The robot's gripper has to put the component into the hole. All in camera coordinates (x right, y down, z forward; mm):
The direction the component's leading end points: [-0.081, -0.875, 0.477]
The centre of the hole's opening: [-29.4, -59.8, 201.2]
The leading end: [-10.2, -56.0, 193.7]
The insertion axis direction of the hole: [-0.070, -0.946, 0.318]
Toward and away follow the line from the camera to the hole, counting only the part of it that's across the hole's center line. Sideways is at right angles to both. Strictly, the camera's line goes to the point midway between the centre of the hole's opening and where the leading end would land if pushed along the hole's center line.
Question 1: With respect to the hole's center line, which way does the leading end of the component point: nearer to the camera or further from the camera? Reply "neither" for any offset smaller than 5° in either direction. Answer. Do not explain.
further
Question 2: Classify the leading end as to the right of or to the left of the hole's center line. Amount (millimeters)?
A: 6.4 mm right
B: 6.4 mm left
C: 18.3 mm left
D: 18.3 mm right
D
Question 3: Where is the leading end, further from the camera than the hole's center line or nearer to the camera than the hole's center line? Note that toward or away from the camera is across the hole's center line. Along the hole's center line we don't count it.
nearer
